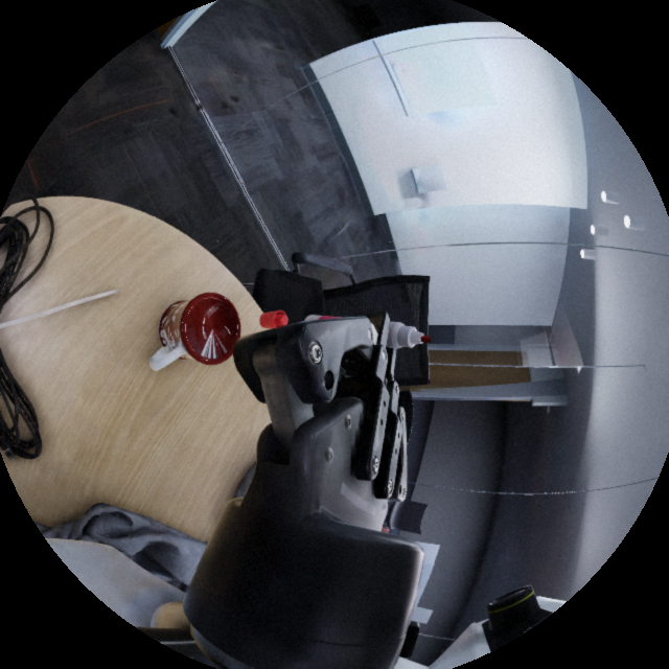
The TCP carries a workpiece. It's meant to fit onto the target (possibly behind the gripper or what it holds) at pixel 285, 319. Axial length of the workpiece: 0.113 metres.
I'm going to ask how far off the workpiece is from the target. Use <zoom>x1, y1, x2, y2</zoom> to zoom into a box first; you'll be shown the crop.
<zoom>250, 270, 360, 380</zoom>
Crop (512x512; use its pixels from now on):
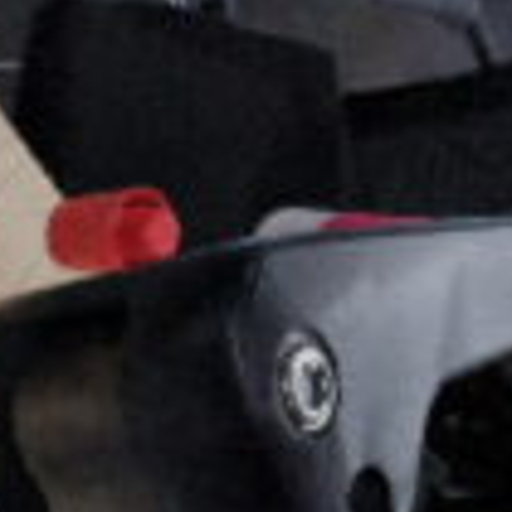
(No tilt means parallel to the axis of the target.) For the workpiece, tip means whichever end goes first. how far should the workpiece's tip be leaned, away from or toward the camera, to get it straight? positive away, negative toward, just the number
-16°
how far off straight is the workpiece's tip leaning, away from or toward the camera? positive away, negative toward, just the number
+16°
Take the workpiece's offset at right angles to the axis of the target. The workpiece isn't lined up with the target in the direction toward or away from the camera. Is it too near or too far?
Too far
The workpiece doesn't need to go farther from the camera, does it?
No, it doesn't.
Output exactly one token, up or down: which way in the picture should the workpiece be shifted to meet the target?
up
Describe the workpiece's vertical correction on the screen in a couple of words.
Move it up
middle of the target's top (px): [164, 232]
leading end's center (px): [285, 256]
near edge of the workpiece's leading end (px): [246, 257]
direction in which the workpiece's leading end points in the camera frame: [-0.68, -0.10, 0.72]
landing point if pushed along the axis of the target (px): [184, 259]
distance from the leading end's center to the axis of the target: 8.1 mm
